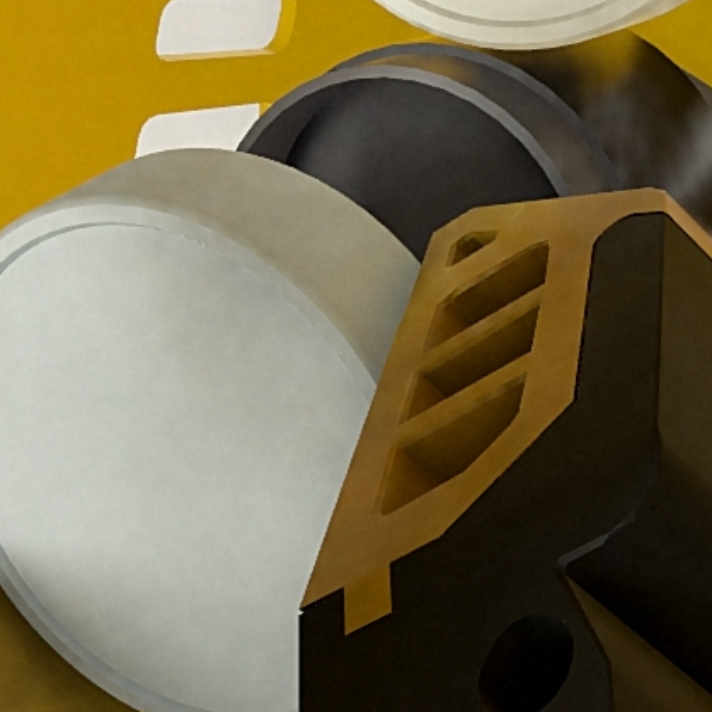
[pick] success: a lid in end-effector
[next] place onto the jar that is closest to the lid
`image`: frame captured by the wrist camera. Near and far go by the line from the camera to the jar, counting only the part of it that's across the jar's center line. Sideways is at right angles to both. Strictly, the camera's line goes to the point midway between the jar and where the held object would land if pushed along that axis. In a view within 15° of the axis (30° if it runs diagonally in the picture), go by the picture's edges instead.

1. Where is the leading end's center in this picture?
(244, 412)
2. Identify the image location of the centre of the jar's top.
(391, 275)
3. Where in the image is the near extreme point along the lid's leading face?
(453, 305)
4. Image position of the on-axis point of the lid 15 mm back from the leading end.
(160, 480)
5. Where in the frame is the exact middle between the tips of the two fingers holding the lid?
(254, 395)
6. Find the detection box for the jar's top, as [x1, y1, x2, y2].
[211, 65, 596, 480]
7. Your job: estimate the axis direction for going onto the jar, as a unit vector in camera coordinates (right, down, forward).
[0.53, -0.15, 0.84]
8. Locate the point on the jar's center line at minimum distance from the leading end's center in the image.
(238, 354)
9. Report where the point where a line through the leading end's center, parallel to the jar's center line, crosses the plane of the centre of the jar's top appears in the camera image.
(396, 325)
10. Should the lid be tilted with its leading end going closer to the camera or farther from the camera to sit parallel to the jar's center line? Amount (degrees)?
farther, 4°
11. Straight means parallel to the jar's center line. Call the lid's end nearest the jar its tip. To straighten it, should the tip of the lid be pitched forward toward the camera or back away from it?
The tip should be pitched back away from the camera.
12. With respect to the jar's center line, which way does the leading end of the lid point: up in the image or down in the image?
up
